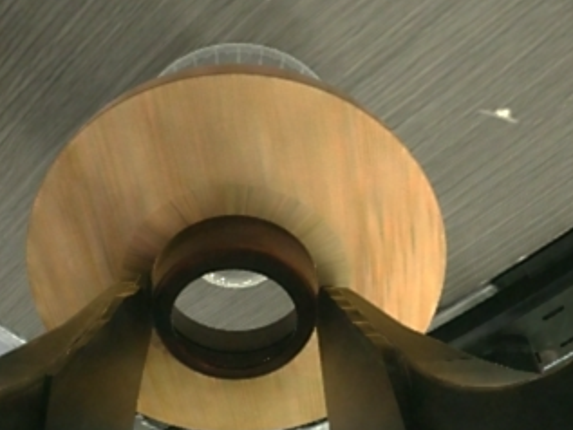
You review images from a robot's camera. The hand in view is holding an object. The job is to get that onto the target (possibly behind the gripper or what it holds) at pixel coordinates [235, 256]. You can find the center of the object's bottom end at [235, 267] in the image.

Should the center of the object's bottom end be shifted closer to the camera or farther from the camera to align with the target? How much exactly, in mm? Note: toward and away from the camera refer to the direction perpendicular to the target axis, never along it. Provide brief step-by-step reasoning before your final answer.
Leading end at [235, 267], target at [235, 256]
Gap along the axis ≈ 25.3 mm
Pushed straight on, it lands at [236, 214]
Its miss has a component of 41.7 px closer to the camera
Scale that way ≈ 2.22 px/mm
Offset = 41.7 / 2.22 = 18.8 mm
Answer: 18.8 mm farther

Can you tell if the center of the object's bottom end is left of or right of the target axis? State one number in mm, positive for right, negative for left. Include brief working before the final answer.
Leading end at [235, 267], target at [235, 256]
Gap along the axis ≈ 25.3 mm
Pushed straight on, it lands at [236, 214]
Its miss has a component of 0.8 px right
Scale that way ≈ 2.92 px/mm
Offset = 0.8 / 2.92 = 0.3 mm
Answer: +0.3

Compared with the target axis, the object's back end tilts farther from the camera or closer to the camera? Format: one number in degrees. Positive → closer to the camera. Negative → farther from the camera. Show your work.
Leading end at [235, 267]
20 mm back along its center line: [234, 306]
If it were straight, that would be at [233, 318]
The difference has a component of 10.4 px closer to the camera
At about 2.46 px/mm, that's 10.4 / 2.46 = 4.2 mm
Its back end leans asin(4.2 / 20) = 12° that way, so its leading end points farther from the camera
Answer: +12
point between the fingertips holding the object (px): [234, 275]
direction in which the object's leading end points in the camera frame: [0.05, -0.44, 0.90]
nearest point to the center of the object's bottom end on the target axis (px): [233, 309]
